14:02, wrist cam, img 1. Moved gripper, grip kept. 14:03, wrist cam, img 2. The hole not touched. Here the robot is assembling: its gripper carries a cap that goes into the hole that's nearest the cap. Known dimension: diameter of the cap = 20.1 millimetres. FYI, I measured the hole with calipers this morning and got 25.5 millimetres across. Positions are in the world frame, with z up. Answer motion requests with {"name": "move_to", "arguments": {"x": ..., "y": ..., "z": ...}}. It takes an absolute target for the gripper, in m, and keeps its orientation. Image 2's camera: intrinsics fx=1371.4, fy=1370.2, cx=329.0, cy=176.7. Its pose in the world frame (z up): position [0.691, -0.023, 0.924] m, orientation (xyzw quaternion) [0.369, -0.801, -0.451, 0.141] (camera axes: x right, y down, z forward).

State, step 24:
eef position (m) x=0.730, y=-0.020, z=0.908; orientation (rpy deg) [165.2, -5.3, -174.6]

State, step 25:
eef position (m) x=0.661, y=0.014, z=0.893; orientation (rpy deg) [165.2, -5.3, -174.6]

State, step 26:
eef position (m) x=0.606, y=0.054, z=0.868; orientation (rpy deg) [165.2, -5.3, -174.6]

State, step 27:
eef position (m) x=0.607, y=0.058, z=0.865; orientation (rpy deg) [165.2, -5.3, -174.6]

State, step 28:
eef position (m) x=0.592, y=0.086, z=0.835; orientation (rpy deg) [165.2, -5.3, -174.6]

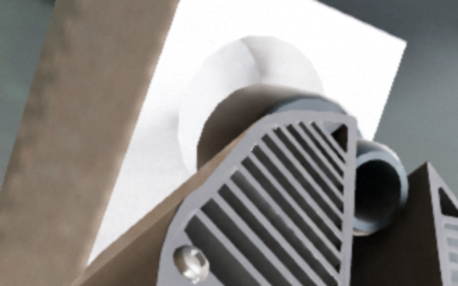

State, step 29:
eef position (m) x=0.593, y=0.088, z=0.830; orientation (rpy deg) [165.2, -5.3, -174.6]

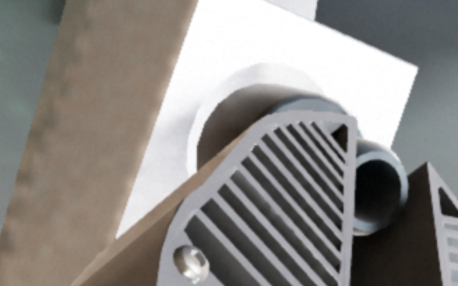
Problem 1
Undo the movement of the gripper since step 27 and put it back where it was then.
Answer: {"name": "move_to", "arguments": {"x": 0.607, "y": 0.058, "z": 0.865}}

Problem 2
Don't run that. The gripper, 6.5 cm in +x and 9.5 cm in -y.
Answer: {"name": "move_to", "arguments": {"x": 0.658, "y": -0.007, "z": 0.830}}

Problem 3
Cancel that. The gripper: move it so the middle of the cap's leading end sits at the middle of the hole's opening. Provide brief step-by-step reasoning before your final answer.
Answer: Now at x=0.593, y=0.088, z=0.830
Move by x=-0.003, y=0.003, z=-0.004
x: 0.593 - 0.003 = 0.590
y: 0.088 + 0.003 = 0.091
z: 0.830 - 0.004 = 0.826
Answer: {"name": "move_to", "arguments": {"x": 0.590, "y": 0.091, "z": 0.826}}
